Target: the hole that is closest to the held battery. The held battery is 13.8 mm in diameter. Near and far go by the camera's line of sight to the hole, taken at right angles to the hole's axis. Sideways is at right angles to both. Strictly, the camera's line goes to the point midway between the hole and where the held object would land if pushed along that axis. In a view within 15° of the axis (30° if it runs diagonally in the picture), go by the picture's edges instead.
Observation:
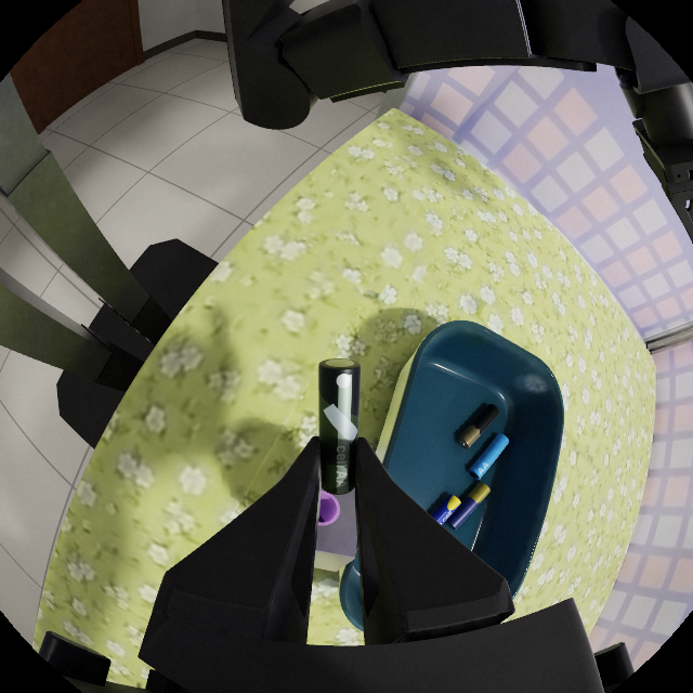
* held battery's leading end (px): (337, 487)
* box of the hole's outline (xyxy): [304, 493, 336, 522]
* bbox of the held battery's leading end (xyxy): [321, 477, 354, 497]
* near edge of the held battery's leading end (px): (330, 496)
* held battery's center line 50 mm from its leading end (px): (339, 364)
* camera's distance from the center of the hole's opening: 15.5 cm
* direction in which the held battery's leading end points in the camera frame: [-0.02, 0.98, 0.21]
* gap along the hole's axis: 36 mm
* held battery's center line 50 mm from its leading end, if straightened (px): (382, 405)
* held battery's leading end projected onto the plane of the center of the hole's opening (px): (319, 517)
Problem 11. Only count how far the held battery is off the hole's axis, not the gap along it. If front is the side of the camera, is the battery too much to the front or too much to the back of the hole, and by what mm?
Too much to the front, 5 mm.
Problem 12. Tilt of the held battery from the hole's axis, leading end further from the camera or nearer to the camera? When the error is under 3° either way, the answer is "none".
nearer
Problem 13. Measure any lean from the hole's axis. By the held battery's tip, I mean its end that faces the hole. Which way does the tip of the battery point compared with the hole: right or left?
Right
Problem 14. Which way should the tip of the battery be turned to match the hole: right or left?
Left
